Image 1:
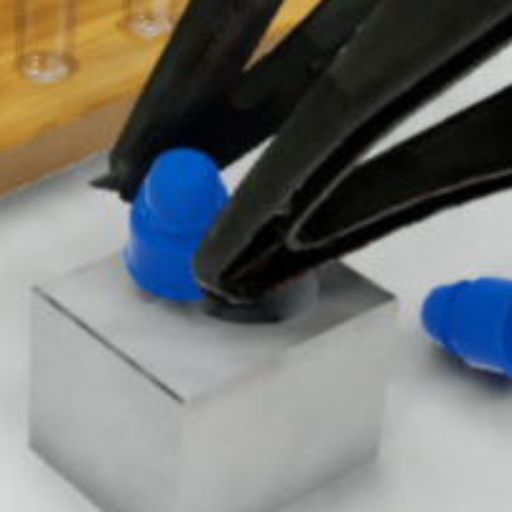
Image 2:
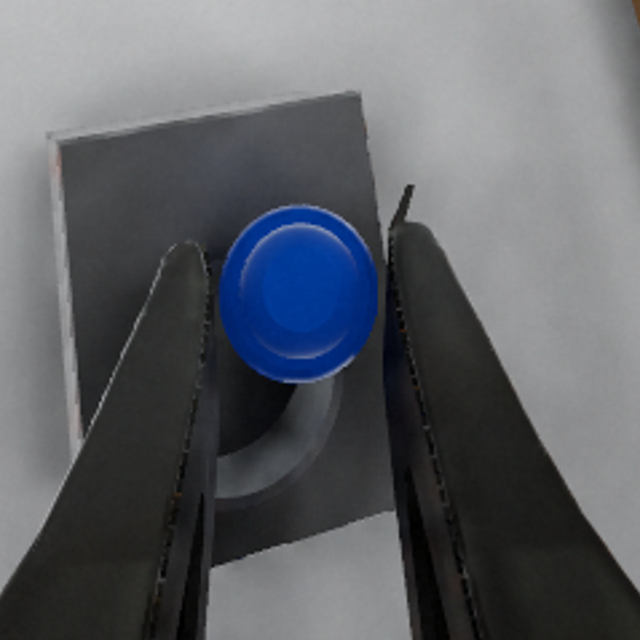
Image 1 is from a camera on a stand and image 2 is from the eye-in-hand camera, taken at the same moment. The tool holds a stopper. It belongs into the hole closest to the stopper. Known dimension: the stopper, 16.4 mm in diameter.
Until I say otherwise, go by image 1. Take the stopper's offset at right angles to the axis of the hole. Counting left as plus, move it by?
-10.2 mm

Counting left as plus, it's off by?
10.2 mm

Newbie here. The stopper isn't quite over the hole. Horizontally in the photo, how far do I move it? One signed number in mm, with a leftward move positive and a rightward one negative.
-10.2 mm

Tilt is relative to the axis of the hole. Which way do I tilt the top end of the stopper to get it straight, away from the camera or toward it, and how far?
Away from the camera, 18 degrees

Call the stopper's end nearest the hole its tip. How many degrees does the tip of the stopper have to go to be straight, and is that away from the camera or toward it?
18°, toward the camera

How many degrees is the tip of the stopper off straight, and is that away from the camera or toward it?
18°, away from the camera
